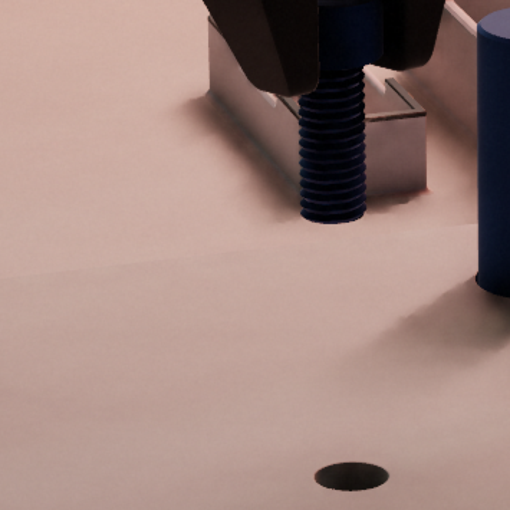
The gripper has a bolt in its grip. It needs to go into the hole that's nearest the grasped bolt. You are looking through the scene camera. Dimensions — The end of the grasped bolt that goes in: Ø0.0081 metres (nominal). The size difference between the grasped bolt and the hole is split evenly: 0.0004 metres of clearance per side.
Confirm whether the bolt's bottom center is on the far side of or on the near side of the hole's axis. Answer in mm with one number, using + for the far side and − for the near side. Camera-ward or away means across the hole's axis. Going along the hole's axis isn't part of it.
5.5

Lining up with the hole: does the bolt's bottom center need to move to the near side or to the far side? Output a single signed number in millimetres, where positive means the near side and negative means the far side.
5.5

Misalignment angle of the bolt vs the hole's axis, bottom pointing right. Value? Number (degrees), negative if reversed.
0
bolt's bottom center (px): [333, 214]
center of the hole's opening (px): [351, 475]
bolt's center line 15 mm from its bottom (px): [331, 97]
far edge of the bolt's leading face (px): [333, 202]
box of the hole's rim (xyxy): [314, 461, 388, 490]
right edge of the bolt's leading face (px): [367, 213]
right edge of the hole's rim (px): [388, 475]
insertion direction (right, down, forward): [0.00, 0.93, 0.36]
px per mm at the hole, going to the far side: 3.1
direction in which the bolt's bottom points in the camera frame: [0.00, 0.93, 0.36]
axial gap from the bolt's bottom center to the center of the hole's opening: 32.1 mm
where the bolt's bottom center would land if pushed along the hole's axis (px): [337, 459]
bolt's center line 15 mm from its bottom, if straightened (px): [331, 97]
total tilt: 0°
